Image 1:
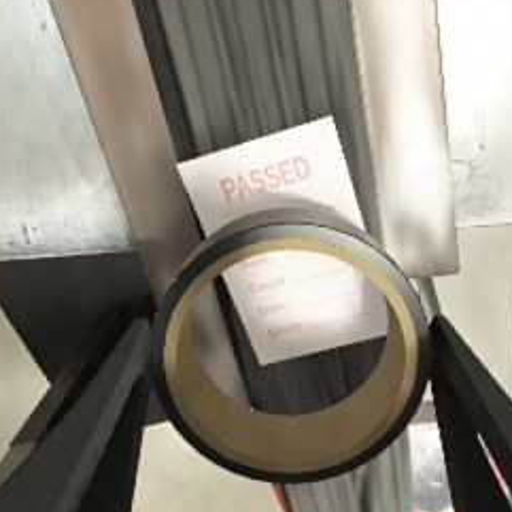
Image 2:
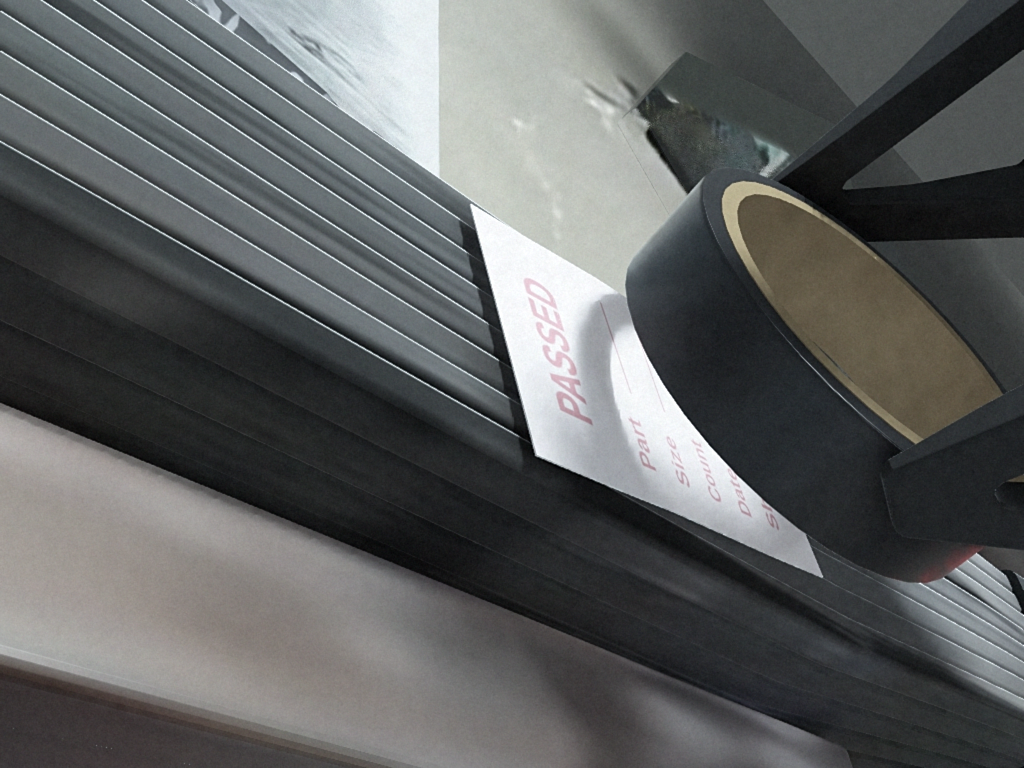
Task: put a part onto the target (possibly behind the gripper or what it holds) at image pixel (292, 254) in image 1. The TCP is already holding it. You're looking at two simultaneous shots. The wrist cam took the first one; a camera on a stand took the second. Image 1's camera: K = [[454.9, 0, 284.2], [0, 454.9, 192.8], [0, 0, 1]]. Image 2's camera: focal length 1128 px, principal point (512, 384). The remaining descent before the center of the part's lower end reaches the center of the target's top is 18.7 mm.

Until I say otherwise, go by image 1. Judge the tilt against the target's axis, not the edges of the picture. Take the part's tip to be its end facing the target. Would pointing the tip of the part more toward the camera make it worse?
No
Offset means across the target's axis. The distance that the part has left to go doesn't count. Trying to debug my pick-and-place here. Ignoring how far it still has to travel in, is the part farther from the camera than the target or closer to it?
Farther
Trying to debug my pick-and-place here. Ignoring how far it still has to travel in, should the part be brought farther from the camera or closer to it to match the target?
Closer
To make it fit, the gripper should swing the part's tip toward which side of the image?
Right
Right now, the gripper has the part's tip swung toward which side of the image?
Left
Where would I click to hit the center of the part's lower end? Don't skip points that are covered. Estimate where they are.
(289, 326)
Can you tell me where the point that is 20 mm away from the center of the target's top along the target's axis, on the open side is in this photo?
(291, 283)
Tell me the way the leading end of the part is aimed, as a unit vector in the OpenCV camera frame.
[-0.01, -0.17, 0.99]
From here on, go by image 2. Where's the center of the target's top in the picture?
(660, 399)
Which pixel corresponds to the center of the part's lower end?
(794, 401)
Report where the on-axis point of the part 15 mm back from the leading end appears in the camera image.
(849, 350)
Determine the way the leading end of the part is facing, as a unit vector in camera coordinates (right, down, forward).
[-0.57, 0.65, 0.51]
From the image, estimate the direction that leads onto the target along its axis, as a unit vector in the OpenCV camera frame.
[-0.71, 0.52, 0.47]
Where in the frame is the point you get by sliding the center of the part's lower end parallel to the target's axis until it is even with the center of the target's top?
(717, 449)
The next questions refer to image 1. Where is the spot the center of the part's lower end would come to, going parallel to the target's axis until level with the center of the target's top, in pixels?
(291, 296)
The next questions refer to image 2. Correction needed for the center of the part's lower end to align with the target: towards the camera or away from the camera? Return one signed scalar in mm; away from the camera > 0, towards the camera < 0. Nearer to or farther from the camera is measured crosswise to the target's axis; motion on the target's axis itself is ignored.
-10.6
